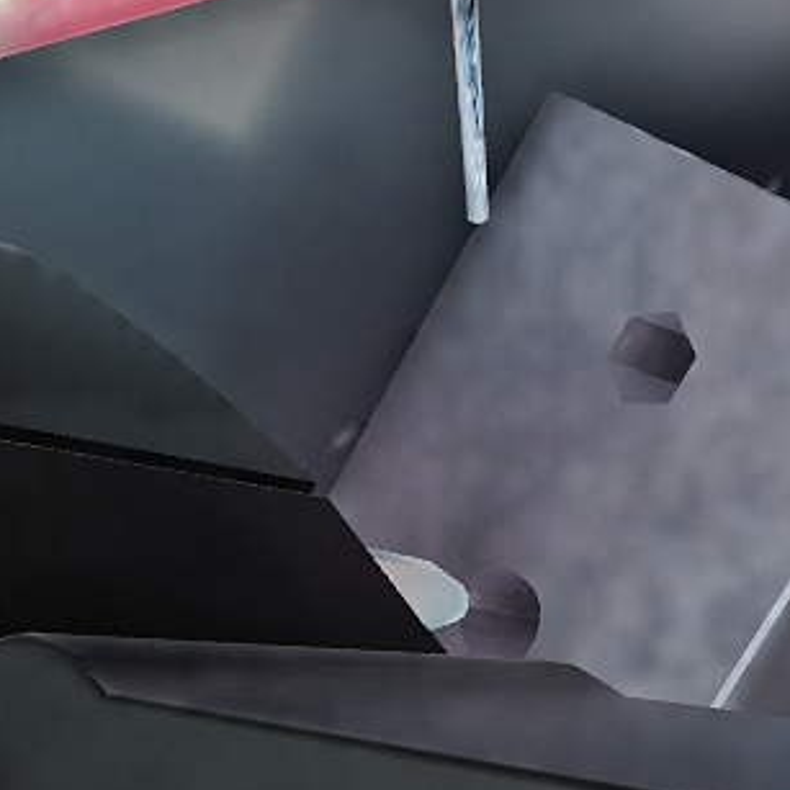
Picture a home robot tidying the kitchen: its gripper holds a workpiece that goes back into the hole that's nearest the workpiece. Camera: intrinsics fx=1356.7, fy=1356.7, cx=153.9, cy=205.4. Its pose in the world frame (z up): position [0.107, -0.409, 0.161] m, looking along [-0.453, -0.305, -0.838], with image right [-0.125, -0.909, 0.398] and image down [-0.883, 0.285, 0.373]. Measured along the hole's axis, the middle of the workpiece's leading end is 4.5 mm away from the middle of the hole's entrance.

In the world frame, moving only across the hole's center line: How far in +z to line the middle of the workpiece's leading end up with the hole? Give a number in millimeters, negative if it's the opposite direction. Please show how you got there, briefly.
Move down in the image ≈ 0.4 mm, along [-0.71, 0.51, 0.48]
Move away from the camera ≈ -2.4 mm, along [-0.39, 0.28, -0.88]
z: 0.4 × 0.48 + -2.4 × -0.88 = 2.3 mm
So: 2.3
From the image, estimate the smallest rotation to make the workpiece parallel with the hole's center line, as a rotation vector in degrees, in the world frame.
[-2, 1, 1]
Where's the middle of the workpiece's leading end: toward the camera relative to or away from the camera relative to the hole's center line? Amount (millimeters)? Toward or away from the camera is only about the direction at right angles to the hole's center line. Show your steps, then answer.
Leading end at (454, 601), hole at (499, 614)
Gap along the axis ≈ 4.5 mm
Pushed straight in, it lands at (482, 607)
Its miss has a component of 17.1 px away from the camera
Scale that way ≈ 7.2 px/mm
Offset = 17.1 / 7.2 = 2.4 mm
So: Away, 2.4 mm
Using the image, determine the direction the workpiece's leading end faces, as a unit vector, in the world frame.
[-0.60, -0.80, -0.04]
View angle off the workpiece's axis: 41 degrees
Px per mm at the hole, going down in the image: 9.7
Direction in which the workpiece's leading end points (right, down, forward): [0.78, 0.29, 0.55]
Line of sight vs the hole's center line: 42 degrees
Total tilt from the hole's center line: 2 degrees
